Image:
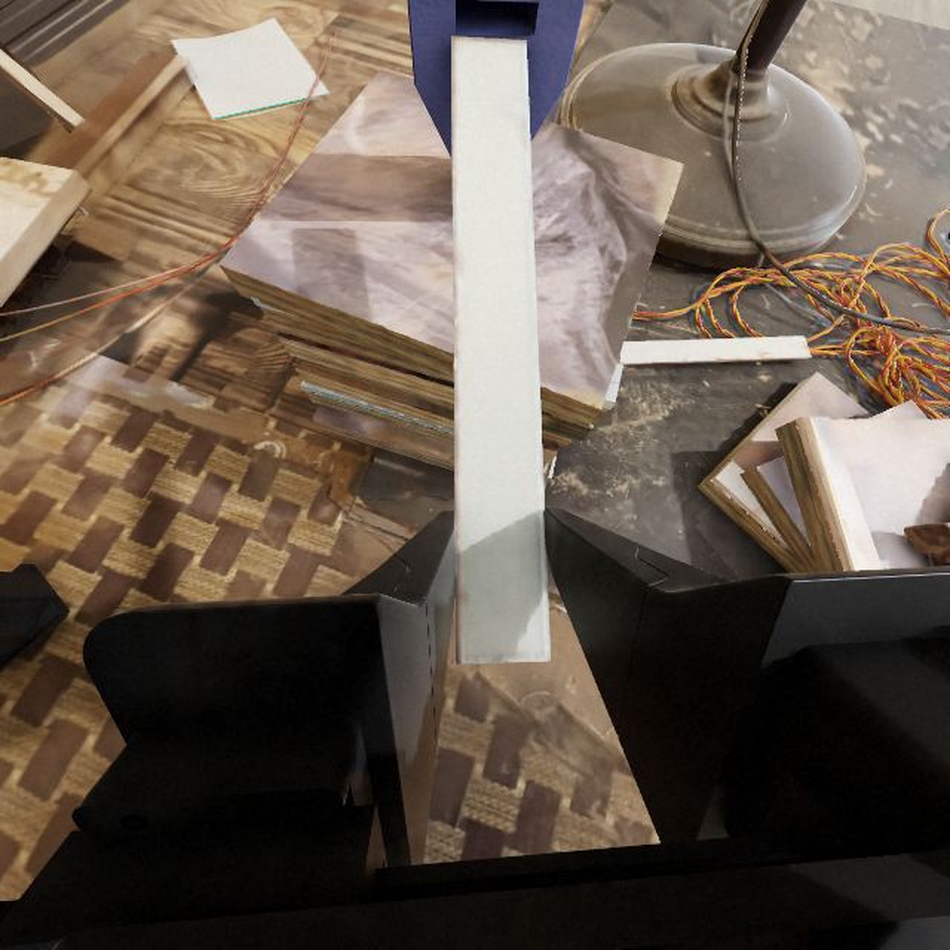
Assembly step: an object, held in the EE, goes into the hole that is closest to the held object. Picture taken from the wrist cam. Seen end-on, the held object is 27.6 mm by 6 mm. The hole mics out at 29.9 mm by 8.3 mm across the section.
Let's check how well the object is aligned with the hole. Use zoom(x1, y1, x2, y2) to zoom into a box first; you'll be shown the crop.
zoom(290, 0, 660, 370)
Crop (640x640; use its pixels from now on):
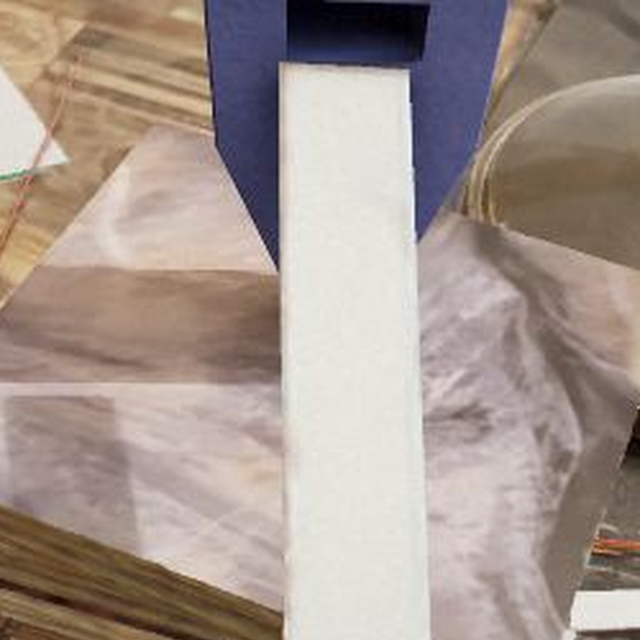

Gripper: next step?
Tilt the object's back end 7.0° right and 8.9° towards the camera, pivoting on its leading end. Move the object 5 mm right and 3 mm towards the camera. Then push it straight in.

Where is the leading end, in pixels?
(342, 84)

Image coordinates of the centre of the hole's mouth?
(357, 32)

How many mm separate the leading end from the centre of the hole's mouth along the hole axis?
7 mm

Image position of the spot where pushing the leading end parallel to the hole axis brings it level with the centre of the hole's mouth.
(339, 64)
